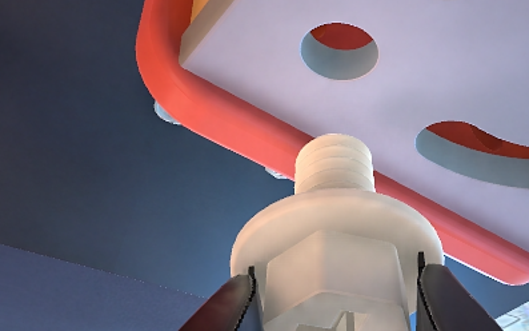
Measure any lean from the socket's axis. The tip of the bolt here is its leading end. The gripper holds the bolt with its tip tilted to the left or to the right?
The tip is tilted to the left.

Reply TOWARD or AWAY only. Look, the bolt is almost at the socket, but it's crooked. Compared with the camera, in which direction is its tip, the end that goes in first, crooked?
AWAY

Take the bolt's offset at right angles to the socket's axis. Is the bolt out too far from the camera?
Yes

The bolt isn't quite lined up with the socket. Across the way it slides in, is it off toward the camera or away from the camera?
away

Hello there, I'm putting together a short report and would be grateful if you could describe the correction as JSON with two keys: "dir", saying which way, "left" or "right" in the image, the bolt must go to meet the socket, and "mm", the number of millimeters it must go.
{"dir": "left", "mm": 1}

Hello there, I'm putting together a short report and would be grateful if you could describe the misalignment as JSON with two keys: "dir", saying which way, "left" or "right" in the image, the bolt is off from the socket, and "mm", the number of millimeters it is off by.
{"dir": "right", "mm": 1}
